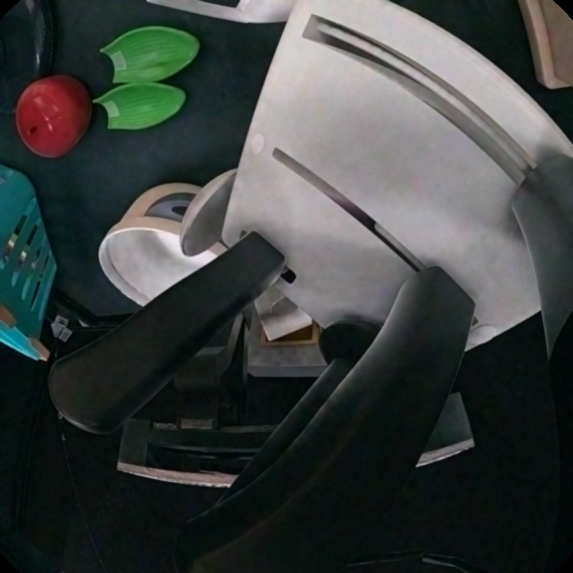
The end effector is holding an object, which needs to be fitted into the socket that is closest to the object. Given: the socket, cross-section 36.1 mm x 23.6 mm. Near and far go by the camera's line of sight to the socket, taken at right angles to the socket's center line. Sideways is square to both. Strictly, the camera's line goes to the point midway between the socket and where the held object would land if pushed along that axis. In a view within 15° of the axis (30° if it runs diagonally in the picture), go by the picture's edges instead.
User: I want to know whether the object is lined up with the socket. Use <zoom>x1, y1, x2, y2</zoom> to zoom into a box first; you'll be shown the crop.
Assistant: <zoom>240, 280, 340, 380</zoom>
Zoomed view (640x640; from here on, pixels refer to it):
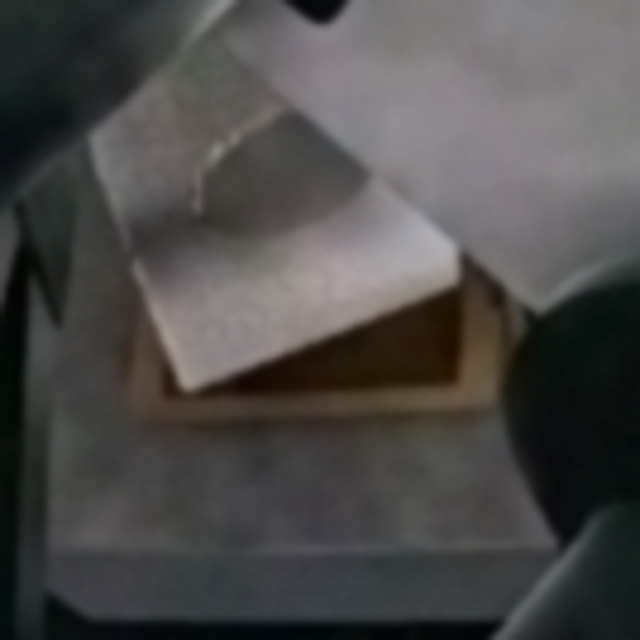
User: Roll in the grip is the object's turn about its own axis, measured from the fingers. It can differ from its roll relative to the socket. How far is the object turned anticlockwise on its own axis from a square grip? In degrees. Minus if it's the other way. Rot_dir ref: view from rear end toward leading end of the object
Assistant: 18
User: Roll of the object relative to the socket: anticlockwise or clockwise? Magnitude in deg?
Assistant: 27° anticlockwise
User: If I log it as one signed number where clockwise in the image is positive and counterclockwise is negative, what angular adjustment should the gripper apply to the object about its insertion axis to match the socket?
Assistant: 27°
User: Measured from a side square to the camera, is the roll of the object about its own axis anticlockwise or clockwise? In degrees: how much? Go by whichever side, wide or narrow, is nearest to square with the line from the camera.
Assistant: 10° anticlockwise
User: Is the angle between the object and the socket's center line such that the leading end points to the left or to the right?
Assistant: left
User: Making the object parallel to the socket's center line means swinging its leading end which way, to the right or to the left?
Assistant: right
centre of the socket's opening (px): (314, 300)
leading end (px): (292, 267)
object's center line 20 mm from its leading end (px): (269, 168)
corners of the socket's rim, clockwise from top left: (185, 222), (468, 199), (459, 384), (160, 399)
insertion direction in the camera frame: [0.32, 0.55, 0.77]
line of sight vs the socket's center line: 32°
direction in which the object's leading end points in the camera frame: [0.12, 0.62, 0.78]
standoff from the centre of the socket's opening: 8.5 mm
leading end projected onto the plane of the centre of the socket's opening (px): (316, 300)
